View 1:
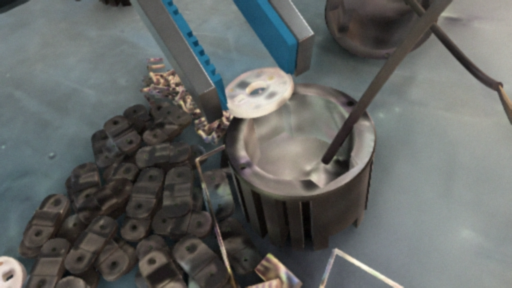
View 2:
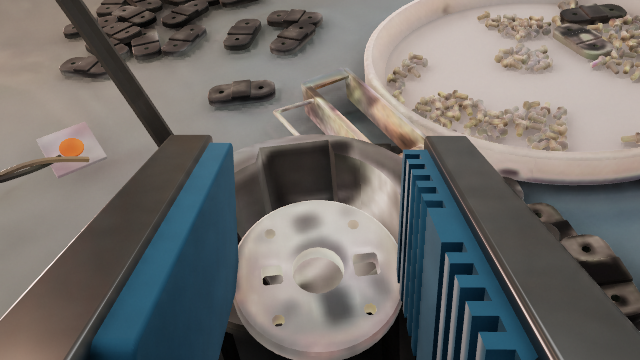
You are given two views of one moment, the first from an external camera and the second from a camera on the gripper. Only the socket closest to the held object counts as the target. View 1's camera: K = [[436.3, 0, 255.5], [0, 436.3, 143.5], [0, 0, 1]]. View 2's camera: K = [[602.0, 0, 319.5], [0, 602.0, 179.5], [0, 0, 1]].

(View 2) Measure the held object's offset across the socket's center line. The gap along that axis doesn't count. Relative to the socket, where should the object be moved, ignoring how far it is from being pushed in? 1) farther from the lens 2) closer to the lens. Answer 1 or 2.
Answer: 1
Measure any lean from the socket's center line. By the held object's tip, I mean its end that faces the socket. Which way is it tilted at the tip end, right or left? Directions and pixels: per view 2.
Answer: left
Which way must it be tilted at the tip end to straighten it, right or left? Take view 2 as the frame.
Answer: right
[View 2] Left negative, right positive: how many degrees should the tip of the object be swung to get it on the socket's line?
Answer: 3°
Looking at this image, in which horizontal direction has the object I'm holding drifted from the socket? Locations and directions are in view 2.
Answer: To the right.
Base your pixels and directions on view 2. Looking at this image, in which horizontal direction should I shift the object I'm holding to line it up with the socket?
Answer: To the left.
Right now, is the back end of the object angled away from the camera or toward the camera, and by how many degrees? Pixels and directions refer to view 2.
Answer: Toward the camera, 13 degrees
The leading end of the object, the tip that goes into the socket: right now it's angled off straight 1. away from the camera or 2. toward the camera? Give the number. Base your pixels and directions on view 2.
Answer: 1
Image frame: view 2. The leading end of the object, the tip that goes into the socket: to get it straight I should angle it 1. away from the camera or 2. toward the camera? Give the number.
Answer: 2
